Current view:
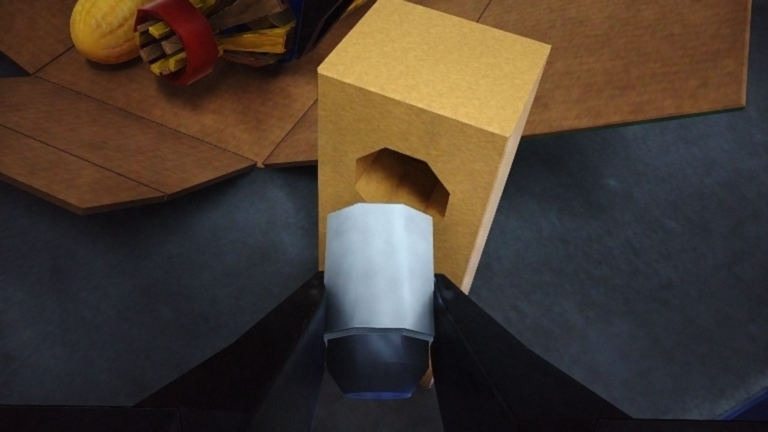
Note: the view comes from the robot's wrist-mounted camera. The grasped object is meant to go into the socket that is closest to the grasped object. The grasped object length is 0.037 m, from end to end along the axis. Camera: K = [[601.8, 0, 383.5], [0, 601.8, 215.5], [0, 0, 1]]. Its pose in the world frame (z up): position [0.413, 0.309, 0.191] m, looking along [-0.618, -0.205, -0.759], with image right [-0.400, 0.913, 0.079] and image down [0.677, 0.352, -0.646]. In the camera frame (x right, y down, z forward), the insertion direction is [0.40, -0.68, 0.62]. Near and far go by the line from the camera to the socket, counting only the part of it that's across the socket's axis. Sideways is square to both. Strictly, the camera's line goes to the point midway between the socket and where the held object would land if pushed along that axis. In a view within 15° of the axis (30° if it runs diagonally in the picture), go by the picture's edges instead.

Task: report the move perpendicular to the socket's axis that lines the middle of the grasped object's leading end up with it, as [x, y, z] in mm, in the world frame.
[0.0, 0.4, -0.2]
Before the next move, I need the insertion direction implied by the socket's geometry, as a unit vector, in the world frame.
[-1.00, 0.00, 0.00]
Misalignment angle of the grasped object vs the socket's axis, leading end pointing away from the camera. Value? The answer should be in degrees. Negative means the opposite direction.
-13
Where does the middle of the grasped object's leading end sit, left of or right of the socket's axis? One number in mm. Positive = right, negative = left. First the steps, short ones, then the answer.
Leading end at (379, 222), socket at (400, 190)
Gap along the axis ≈ 11.1 mm
Pushed straight in, it lands at (398, 189)
Its miss has a component of 1.7 px left
Scale that way ≈ 4.31 px/mm
Offset = 1.7 / 4.31 = 0.4 mm
So: -0.4
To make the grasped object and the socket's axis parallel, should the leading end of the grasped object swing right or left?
right
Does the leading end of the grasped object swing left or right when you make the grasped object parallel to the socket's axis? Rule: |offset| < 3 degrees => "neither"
right
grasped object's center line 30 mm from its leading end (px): (377, 360)
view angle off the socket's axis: 49 degrees
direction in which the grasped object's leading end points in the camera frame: [0.01, -0.92, 0.38]
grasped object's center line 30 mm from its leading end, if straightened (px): (315, 330)
